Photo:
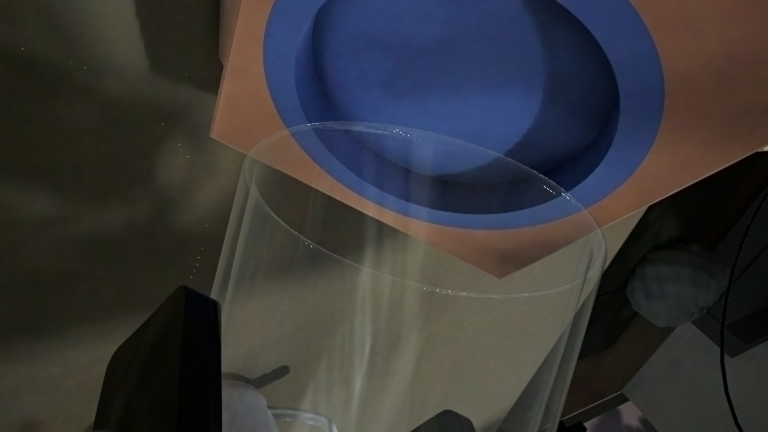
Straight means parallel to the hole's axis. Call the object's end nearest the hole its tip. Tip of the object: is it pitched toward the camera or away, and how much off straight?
Toward, 8°
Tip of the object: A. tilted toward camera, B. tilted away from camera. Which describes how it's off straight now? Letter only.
A
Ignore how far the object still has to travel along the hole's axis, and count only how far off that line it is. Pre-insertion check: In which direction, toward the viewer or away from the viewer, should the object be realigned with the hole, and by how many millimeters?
Toward the viewer, 3.4 mm
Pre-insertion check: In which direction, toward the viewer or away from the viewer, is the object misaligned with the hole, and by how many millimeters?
Away from the viewer, 3.4 mm
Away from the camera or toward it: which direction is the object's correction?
Toward the camera.
